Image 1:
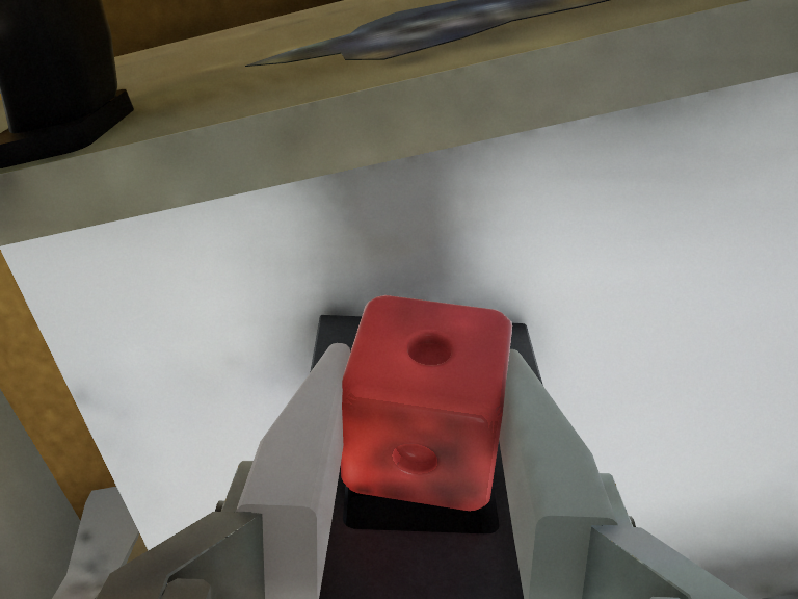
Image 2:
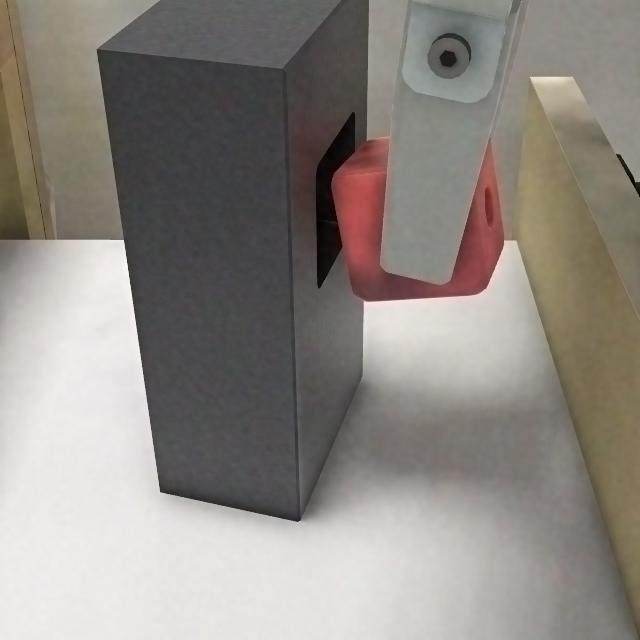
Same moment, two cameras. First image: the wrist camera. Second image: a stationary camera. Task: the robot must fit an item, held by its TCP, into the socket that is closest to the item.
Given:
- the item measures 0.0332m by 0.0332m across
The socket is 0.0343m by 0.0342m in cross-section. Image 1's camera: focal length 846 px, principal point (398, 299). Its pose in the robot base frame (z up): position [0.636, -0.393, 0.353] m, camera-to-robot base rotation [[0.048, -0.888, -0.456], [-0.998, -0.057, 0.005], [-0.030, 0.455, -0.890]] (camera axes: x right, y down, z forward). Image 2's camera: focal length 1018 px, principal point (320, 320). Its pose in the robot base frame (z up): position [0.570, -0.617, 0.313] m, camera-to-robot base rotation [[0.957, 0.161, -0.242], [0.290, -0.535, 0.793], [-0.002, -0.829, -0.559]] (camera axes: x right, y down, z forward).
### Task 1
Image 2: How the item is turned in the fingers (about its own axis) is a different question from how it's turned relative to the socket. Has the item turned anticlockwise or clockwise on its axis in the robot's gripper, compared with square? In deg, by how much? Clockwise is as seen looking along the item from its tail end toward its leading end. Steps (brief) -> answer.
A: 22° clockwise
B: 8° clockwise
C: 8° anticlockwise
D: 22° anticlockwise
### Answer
Across its leading end, its midline runs from (345, 156) to (368, 279)
Square in the fingers, that would run from (342, 160) to (370, 275)
So it's rolled about 8° clockwise
Answer: B
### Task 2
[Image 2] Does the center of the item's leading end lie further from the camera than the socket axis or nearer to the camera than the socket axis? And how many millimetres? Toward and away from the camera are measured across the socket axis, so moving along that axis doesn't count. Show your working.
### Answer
Image 2: leading end at (357, 219), socket at (336, 199)
Image 1: leading end at (423, 449), socket at (419, 480)
Let g be the gap along the axis, d the offset away from image 2's camera, and s the offset downward in image 2
s ≈ 4.3 mm
In image 2 it looks 5.8 mm out along the axis: 0.97 g + 0.24 d = 5.8
In image 1 it looks 0.5 mm across the axis (right is positive): -0.9 d + 0.44 s = 0.5
Solving: g = 5.6 mm, d = 1.5 mm
Answer: 1.5 mm further
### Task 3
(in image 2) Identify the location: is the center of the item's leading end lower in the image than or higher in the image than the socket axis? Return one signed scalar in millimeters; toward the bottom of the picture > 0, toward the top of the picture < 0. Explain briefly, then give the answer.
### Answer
Leading end at (357, 219), socket at (336, 199)
Gap along the axis ≈ 5.5 mm
Pushed straight in, it lands at (335, 216)
Its miss has a component of 17.2 px toward the bottom of the picture
Scale that way ≈ 4.03 px/mm
Offset = 17.2 / 4.03 = 4.3 mm
Answer: 4.3
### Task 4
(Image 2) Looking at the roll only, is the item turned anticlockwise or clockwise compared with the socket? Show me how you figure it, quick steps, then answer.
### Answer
Across its leading end, its midline runs from (345, 156) to (368, 279)
Matched to the socket, that would run from (342, 160) to (371, 274)
So it's rolled about 10° clockwise
Answer: clockwise
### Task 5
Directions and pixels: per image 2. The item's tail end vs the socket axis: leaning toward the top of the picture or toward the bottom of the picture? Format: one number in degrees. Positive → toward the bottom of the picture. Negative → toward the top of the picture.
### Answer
-13
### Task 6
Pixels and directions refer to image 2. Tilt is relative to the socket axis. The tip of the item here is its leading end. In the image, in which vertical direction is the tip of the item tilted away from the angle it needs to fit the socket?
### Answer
Down
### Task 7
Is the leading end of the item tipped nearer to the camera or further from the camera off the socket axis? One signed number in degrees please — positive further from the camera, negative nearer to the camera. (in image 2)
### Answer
6
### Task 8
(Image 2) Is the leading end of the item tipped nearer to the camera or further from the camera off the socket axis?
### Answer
further
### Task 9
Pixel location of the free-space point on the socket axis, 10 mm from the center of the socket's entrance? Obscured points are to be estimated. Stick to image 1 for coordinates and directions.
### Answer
(422, 445)
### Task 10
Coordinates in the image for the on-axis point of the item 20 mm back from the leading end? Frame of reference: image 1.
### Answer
(427, 390)
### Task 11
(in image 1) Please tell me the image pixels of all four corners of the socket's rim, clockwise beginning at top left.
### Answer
(349, 433), (486, 438), (500, 534), (341, 528)
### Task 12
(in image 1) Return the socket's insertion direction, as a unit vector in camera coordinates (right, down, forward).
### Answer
[-0.05, 0.89, 0.46]
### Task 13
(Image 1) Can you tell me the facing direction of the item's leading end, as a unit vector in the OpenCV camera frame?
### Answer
[-0.02, 0.75, 0.66]
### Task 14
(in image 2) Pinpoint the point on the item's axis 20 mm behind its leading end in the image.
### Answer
(435, 212)
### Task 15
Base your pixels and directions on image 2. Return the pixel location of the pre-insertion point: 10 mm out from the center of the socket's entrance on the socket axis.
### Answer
(375, 204)
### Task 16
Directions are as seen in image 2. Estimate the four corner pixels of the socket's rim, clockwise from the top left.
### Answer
(355, 107), (354, 225), (317, 293), (315, 167)
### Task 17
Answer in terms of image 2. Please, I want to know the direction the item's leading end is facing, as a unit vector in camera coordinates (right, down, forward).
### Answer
[-0.93, 0.05, 0.35]
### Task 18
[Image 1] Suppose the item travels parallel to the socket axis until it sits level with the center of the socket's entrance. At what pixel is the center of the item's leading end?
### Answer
(422, 468)
